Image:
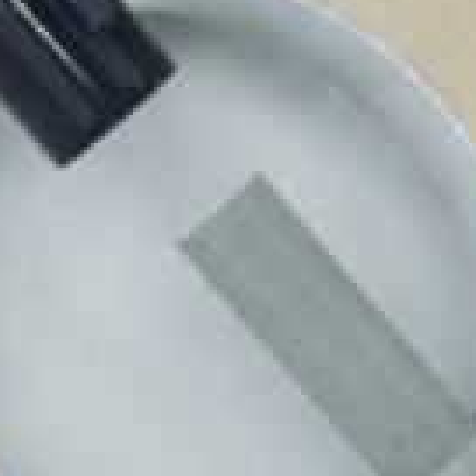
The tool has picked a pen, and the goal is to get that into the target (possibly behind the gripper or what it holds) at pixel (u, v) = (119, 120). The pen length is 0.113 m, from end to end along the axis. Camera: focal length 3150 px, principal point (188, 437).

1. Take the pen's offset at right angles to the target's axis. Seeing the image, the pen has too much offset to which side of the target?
The right
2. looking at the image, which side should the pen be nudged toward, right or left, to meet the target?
left
